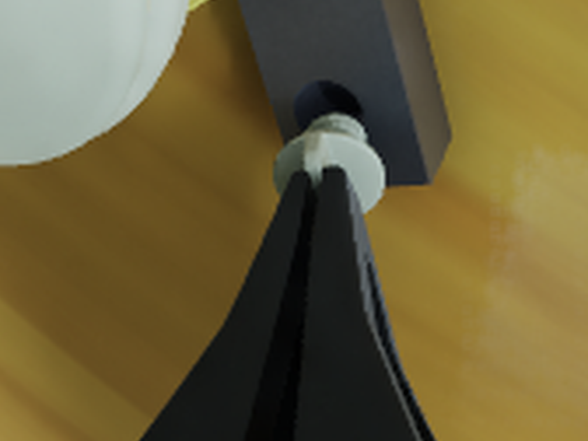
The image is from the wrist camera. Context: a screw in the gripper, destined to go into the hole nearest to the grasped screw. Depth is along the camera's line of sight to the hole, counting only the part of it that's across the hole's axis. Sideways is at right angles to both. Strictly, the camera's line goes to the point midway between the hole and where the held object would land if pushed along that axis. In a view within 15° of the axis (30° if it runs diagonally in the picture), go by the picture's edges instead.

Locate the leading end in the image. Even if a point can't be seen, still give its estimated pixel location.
(336, 134)

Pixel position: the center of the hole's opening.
(328, 114)

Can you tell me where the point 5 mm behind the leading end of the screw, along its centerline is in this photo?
(334, 148)

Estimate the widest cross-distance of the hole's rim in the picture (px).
75 px

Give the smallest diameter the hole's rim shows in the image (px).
61 px

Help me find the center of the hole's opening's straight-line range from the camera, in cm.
15.9 cm

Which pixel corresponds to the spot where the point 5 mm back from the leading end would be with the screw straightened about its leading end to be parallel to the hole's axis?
(328, 147)

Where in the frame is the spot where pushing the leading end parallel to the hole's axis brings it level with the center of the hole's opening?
(339, 130)

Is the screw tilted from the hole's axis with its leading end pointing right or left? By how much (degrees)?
Left, 13°

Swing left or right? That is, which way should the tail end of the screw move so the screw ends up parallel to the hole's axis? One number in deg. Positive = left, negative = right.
+13

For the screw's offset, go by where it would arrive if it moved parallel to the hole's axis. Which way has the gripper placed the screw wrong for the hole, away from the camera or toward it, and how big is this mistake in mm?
Away from the camera, 2 mm.

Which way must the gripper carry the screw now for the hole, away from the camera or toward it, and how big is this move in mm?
Toward the camera, 2 mm.
